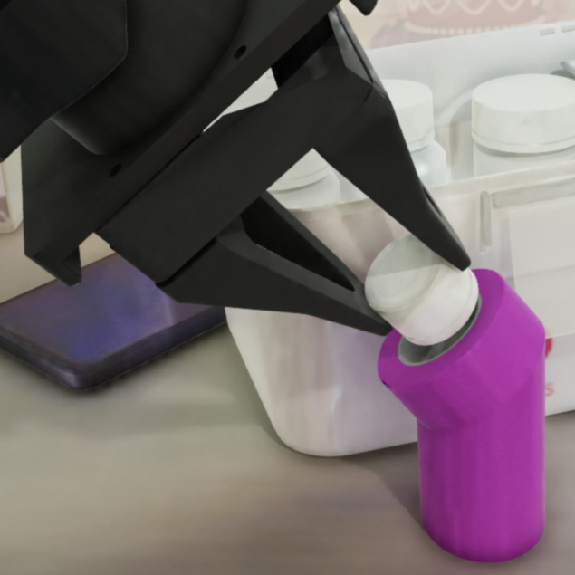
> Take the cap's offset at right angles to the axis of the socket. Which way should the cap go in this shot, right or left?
It should go left.
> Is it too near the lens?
Yes
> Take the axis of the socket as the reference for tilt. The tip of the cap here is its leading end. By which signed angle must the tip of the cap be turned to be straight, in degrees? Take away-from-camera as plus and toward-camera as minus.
-17°
